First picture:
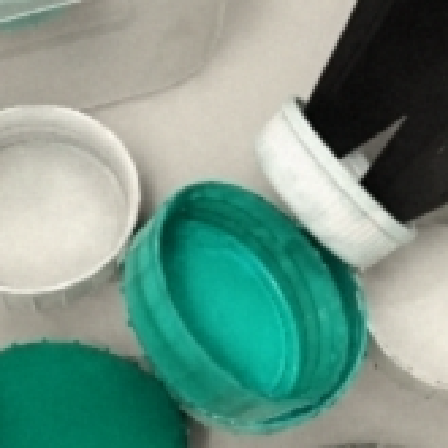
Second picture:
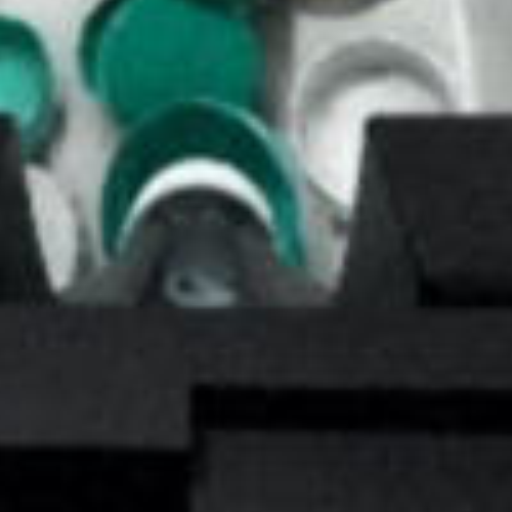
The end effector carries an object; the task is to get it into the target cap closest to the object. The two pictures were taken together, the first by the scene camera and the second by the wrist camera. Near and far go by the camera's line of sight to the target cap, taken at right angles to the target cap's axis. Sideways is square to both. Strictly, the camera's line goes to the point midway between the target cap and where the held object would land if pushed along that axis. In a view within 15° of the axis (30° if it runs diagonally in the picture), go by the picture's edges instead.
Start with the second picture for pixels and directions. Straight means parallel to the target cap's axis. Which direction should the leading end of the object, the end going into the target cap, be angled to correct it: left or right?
right
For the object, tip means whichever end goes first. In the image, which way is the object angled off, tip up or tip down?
Tip up
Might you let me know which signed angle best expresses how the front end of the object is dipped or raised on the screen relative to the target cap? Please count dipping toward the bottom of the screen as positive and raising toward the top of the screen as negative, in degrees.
-17°
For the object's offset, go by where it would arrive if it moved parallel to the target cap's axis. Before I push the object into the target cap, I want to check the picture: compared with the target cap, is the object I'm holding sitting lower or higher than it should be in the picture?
higher
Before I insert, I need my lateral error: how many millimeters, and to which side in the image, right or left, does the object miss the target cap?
5.9 mm, right
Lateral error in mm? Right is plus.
5.9 mm
